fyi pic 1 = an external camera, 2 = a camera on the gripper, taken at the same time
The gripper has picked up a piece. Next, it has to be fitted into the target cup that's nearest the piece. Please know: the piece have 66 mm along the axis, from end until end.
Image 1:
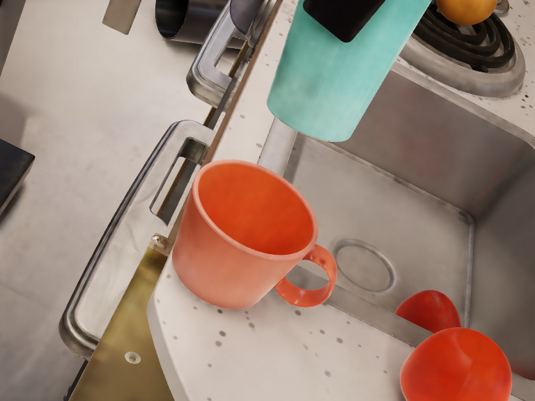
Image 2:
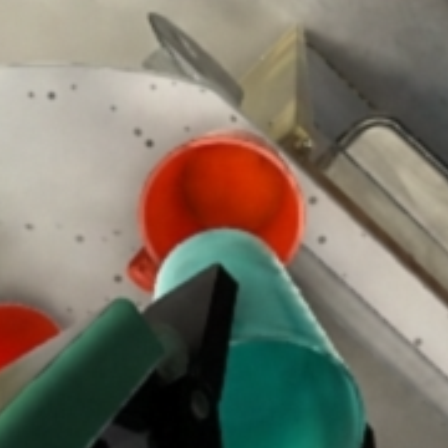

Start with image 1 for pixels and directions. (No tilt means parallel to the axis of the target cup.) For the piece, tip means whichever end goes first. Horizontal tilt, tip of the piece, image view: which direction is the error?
Right

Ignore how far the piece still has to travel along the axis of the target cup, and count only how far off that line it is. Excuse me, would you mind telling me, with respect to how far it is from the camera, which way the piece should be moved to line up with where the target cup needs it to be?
Nearer the camera

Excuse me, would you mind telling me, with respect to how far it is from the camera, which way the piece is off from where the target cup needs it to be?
Too far from the camera

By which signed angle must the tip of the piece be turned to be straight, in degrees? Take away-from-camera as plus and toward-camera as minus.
+11°
